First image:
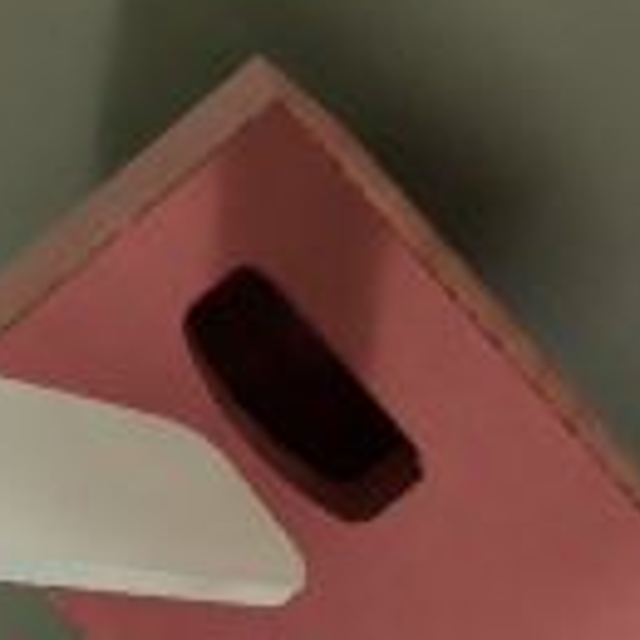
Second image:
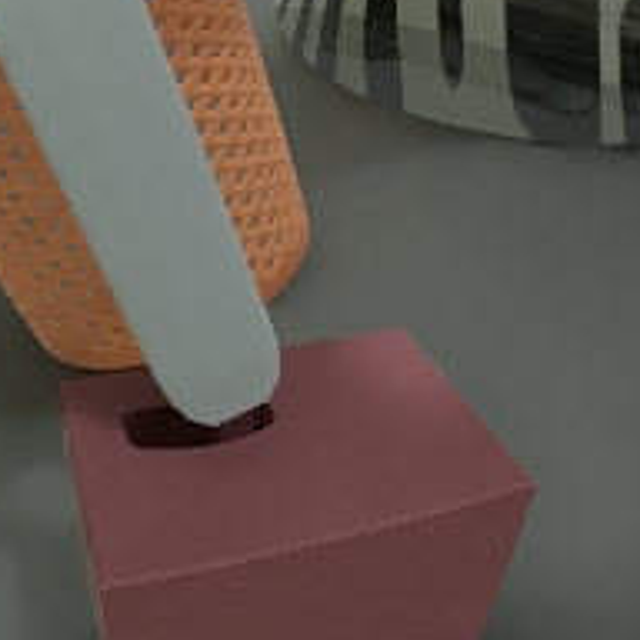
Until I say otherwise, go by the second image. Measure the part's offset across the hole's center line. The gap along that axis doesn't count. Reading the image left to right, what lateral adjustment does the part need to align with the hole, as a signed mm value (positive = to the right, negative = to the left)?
-4 mm

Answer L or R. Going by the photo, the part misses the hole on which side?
R

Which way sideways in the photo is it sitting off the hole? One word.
right

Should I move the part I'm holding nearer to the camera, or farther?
I should move it farther.

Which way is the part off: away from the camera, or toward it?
toward

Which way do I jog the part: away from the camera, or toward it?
away

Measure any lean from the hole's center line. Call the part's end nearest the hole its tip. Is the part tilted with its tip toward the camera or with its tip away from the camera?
It's tilted 7° with its tip away from the camera.

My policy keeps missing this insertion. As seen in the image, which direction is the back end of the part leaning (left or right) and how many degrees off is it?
Left, 19 degrees
